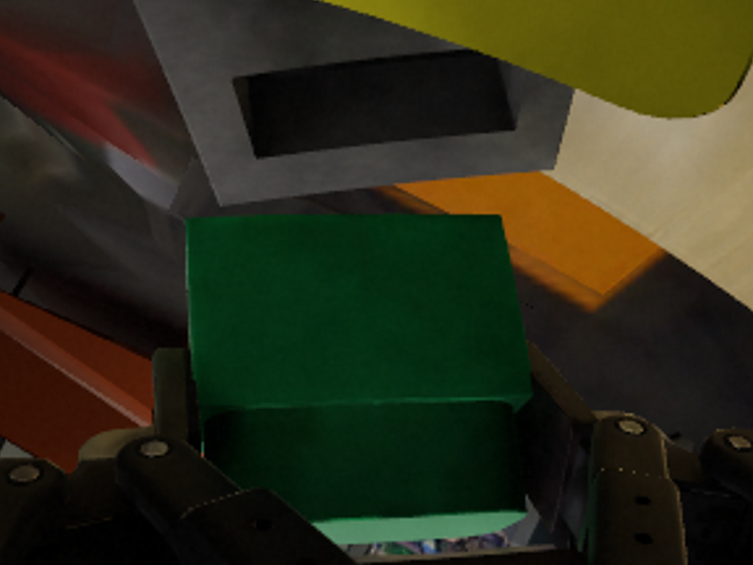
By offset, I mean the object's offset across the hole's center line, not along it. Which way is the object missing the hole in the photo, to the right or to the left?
It's missing it to the left.

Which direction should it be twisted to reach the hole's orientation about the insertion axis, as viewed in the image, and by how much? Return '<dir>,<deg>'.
counterclockwise,13

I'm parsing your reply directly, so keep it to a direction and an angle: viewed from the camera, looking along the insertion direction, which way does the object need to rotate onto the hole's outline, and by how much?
counterclockwise 13°

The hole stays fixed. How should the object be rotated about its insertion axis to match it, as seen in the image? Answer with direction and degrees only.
counterclockwise 13 degrees
